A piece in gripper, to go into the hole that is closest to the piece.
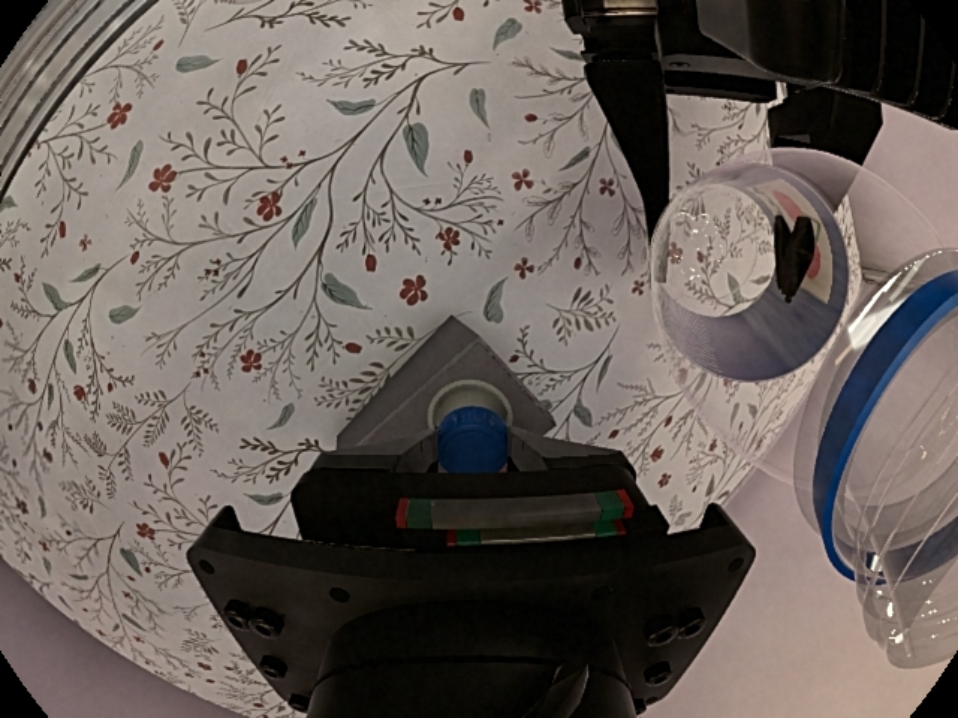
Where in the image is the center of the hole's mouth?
(469, 419)
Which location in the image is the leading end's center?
(472, 436)
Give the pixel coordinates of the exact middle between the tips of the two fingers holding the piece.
(471, 444)
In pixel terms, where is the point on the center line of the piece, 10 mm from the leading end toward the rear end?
(472, 451)
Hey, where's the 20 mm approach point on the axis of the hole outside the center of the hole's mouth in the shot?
(468, 440)
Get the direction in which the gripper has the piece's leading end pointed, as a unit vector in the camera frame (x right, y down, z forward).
[0.00, -0.42, 0.91]
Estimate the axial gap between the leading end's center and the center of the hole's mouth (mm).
16 mm
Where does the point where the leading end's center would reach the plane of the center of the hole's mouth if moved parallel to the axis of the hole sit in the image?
(473, 420)
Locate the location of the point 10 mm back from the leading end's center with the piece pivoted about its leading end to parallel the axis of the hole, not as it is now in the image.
(472, 447)
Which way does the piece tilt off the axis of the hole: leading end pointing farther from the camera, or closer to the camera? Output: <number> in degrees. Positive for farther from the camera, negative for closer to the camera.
-9
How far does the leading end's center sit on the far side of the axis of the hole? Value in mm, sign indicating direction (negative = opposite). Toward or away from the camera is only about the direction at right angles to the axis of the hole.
0
